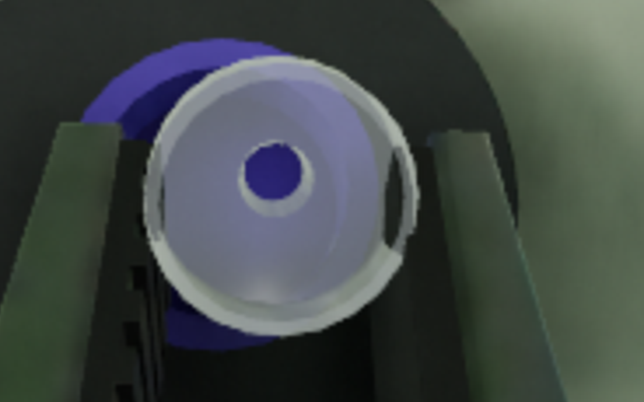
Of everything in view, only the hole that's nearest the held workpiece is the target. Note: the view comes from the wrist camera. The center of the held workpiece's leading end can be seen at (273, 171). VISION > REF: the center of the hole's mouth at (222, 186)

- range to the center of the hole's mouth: 9.3 cm
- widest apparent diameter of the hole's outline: 258 px
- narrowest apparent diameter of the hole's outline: 248 px
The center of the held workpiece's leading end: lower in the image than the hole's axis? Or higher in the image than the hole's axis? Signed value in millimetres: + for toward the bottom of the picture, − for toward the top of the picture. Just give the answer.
0.6
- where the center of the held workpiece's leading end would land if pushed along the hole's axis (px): (268, 193)
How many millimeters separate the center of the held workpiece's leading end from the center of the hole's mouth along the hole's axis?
Unclear when looking along the axis: roughly 8 to 19 mm. A side view would settle it.
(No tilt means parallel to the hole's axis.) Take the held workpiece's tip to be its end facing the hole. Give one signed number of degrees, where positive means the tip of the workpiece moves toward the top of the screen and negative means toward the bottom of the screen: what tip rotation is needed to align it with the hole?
-19.3
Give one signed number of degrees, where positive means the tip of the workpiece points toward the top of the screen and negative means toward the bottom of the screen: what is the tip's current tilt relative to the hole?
19.3
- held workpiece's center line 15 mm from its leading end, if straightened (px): (282, 126)
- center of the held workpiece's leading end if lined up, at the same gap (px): (222, 163)
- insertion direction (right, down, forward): [-0.14, 0.32, 0.94]
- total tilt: 19.3°
